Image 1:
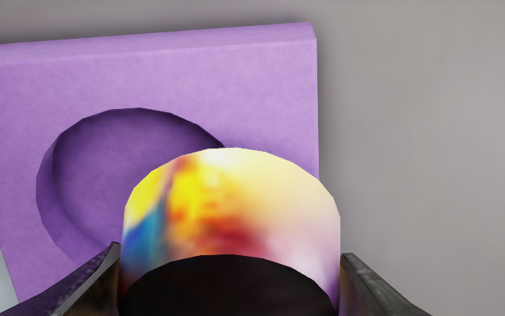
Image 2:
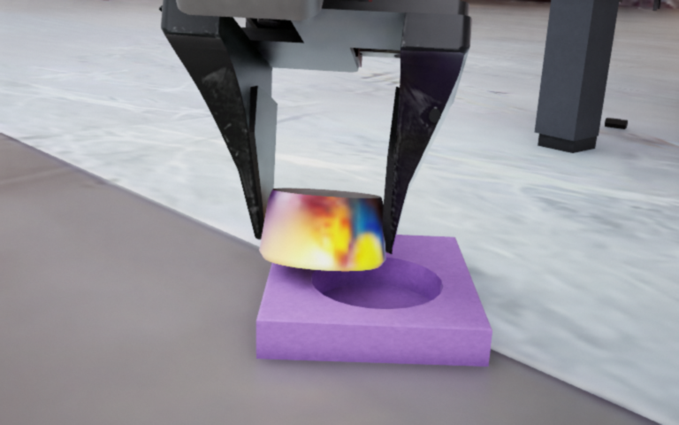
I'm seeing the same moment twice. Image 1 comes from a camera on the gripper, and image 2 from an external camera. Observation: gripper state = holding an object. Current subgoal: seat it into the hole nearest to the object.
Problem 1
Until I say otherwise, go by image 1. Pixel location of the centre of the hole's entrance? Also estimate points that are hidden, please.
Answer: (143, 205)
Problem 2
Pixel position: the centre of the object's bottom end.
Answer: (232, 223)
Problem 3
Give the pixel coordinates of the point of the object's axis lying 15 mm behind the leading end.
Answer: (230, 269)
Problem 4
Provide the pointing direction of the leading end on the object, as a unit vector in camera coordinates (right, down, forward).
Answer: [0.01, -0.66, 0.75]
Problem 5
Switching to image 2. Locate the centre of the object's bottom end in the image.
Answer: (322, 260)
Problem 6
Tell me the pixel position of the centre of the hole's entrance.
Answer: (376, 280)
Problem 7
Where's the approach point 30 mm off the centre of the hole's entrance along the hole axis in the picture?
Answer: (380, 216)
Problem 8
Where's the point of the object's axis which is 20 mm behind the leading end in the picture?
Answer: (325, 215)
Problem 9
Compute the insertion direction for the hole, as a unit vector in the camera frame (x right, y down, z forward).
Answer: [-0.04, 0.95, 0.31]
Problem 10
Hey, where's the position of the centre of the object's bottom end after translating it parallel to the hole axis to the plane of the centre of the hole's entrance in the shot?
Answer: (321, 275)
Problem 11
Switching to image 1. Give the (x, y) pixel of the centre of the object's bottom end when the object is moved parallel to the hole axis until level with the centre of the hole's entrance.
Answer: (233, 207)
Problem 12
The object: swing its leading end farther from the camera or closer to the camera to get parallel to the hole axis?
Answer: Farther
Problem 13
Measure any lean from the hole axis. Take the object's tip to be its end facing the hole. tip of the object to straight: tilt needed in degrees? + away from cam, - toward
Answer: +13.1°
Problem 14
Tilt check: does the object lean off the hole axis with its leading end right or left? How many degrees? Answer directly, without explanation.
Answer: 1.8° left
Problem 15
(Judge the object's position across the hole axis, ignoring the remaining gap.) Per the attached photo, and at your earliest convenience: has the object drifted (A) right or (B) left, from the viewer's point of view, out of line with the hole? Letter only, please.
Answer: A
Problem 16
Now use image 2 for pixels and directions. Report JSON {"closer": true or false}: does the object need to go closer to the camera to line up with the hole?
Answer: {"closer": true}
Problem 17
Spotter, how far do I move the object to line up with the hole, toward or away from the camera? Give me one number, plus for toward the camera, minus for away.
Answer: +2.0 mm
